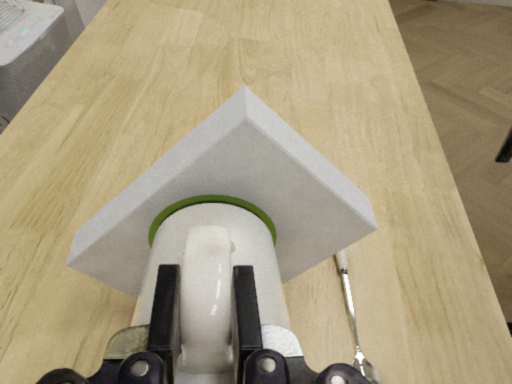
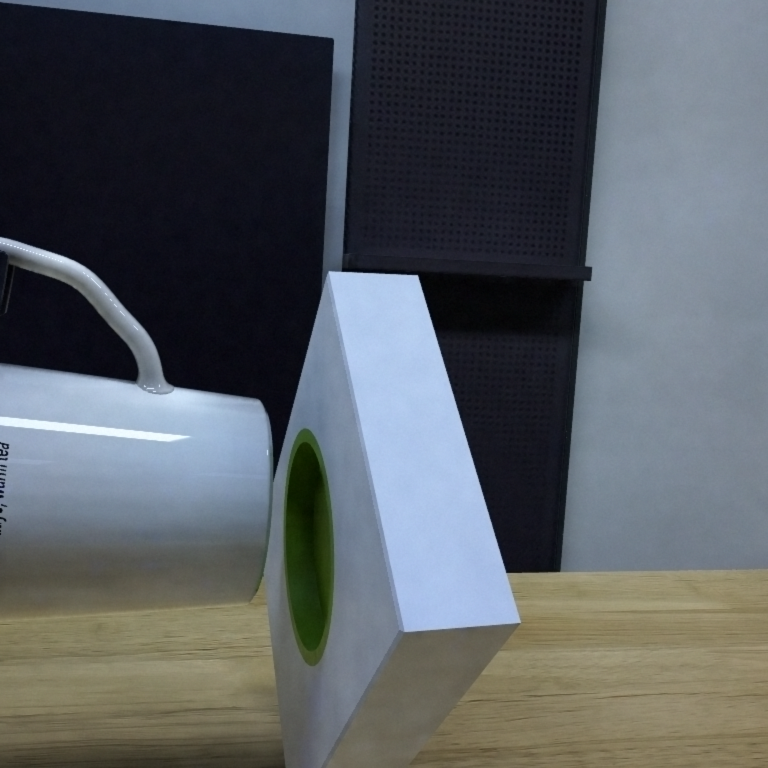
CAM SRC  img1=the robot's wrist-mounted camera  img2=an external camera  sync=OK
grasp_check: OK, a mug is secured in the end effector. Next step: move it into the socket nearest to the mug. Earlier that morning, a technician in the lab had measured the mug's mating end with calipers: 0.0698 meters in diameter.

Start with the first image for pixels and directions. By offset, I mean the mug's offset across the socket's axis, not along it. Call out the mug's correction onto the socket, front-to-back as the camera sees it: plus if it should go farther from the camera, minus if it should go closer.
+16.4 mm
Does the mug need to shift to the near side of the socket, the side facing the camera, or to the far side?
far
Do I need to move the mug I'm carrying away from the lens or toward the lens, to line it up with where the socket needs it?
I need to move it away from the lens.
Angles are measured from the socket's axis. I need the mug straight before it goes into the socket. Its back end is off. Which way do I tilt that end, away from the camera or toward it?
Away from the camera.
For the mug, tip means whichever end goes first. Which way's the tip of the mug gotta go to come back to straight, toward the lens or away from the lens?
Toward
